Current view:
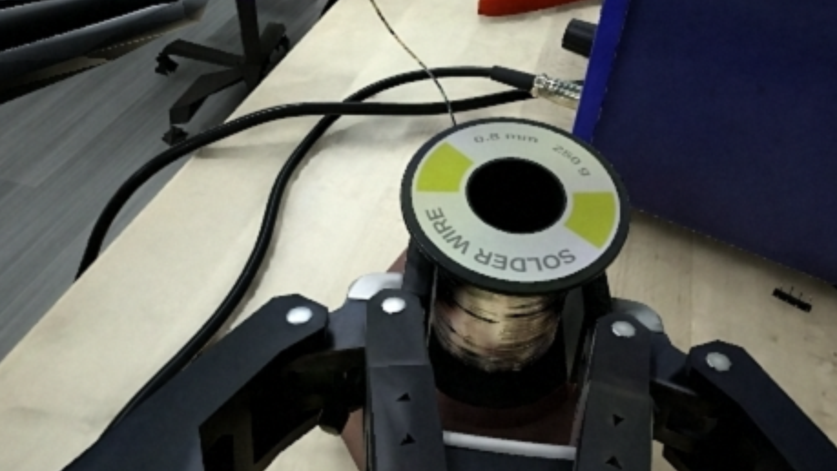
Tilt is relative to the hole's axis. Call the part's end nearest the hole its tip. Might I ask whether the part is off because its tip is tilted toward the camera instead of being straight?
No

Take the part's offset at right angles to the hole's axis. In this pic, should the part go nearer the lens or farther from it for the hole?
Nearer
